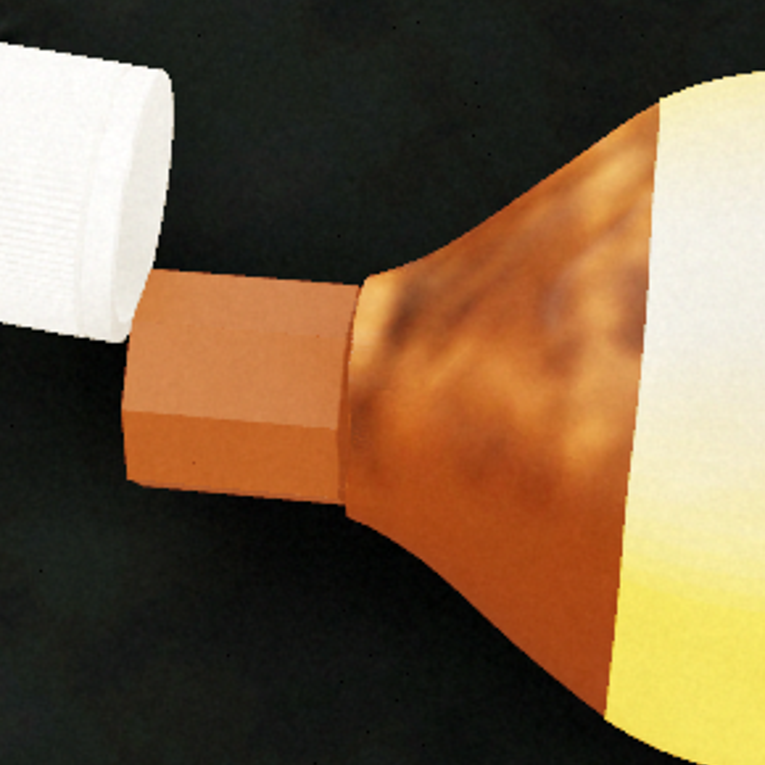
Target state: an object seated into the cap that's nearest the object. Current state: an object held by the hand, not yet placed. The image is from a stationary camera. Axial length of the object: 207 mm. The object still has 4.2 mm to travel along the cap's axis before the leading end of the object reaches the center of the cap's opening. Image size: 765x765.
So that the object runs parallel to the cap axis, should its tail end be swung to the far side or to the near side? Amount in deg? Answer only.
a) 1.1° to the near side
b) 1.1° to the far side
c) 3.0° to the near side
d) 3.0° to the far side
d
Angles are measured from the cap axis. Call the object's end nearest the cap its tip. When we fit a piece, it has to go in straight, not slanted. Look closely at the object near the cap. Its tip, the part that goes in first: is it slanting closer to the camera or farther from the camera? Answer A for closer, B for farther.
B
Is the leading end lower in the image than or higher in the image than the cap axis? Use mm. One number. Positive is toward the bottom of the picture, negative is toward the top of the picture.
+17.6
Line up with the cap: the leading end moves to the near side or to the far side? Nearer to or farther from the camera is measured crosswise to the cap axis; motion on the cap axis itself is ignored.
far side
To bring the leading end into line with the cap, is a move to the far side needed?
yes
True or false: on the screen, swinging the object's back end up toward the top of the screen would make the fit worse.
True
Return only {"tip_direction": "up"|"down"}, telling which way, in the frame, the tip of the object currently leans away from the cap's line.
{"tip_direction": "down"}
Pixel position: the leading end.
(147, 379)
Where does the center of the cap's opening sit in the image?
(142, 208)
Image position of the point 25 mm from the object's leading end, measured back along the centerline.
(384, 399)
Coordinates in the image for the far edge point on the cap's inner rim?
(159, 215)
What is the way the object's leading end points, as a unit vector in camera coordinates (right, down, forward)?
[-0.99, -0.09, 0.14]
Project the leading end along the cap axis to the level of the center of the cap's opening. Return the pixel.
(107, 372)
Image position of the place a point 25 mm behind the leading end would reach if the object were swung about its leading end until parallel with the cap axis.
(382, 421)
